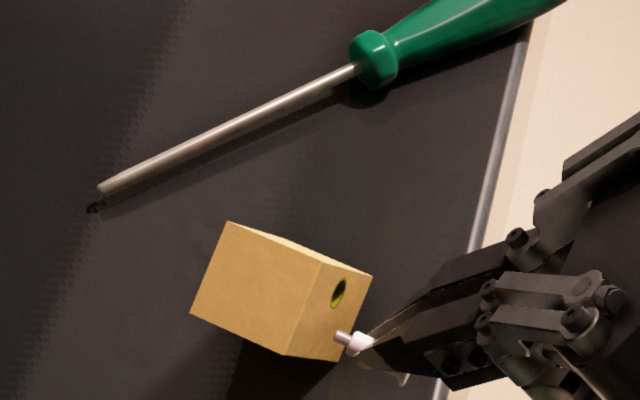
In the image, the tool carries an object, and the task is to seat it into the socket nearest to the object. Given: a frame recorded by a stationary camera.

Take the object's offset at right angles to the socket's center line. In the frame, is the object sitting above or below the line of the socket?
Below
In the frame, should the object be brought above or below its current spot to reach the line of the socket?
Above
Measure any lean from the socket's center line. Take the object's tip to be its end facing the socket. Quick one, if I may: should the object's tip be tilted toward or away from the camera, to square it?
Away
